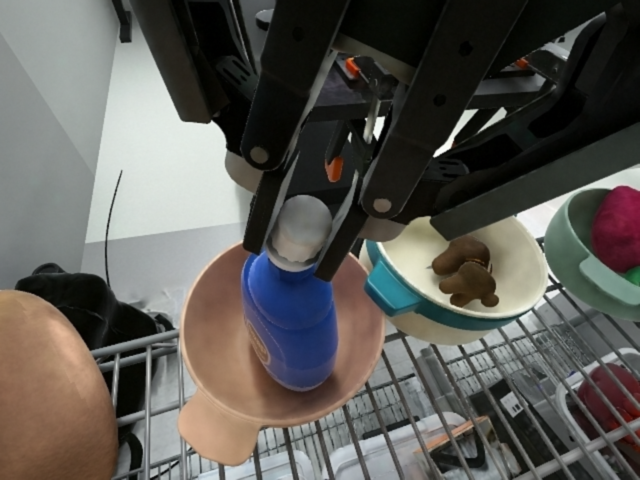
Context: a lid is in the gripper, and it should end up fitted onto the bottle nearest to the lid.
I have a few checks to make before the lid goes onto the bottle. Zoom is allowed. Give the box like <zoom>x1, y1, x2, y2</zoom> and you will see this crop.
<zoom>230, 140, 370, 280</zoom>
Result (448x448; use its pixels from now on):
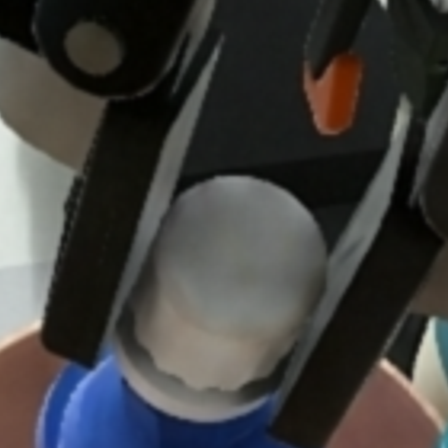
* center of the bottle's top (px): x=193, y=360
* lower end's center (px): x=204, y=330
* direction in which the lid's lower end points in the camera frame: [-0.26, 0.34, 0.90]
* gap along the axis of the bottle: 0.008 m
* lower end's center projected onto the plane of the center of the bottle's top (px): x=204, y=364
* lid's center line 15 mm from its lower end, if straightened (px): x=204, y=252

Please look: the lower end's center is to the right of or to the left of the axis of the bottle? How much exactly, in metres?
right, 0.001 m

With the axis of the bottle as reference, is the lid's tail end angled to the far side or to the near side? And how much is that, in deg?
near side, 17.8°

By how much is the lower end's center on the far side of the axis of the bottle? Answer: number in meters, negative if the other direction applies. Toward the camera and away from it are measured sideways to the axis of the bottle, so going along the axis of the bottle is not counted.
-0.001

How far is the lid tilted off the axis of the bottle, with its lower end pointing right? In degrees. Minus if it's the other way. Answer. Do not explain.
-10.0

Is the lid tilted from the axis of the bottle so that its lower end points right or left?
left
